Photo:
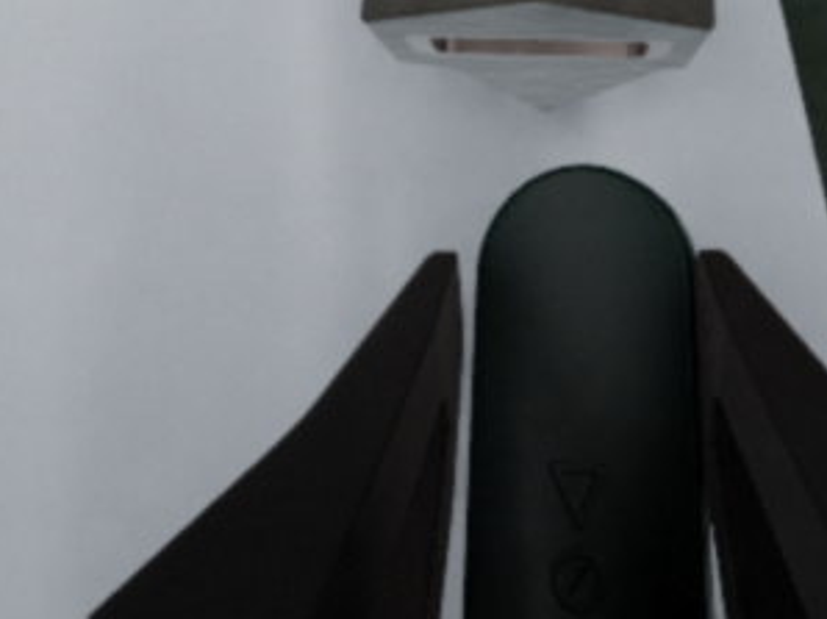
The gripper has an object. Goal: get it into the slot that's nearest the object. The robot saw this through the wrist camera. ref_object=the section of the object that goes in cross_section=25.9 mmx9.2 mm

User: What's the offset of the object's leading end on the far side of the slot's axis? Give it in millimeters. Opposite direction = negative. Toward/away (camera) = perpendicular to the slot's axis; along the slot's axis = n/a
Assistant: 5.1
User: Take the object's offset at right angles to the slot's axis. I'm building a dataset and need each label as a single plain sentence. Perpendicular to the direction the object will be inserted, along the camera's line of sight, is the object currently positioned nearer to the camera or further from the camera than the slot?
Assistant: It is positioned further from the camera.
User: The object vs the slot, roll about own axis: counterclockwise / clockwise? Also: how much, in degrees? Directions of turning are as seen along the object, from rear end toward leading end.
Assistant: 15° counterclockwise
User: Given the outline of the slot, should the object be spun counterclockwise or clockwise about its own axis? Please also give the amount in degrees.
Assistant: 15° clockwise
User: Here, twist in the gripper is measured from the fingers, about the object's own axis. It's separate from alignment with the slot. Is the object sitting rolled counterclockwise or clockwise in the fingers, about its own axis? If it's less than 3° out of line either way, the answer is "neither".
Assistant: Counterclockwise
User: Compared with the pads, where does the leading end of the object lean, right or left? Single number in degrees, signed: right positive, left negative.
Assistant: 1
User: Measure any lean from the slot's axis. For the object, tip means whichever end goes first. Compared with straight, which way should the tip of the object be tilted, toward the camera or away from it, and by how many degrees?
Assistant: Toward the camera, 2°
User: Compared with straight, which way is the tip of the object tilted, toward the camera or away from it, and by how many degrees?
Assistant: Away from the camera, 2°
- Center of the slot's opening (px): (539,47)
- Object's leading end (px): (588,167)
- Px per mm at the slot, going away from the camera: 1.7
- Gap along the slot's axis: 13.9 mm
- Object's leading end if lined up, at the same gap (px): (535,162)
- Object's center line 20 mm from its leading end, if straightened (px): (585,342)
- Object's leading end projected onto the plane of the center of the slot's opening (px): (589,57)
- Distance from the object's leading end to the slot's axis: 8.1 mm
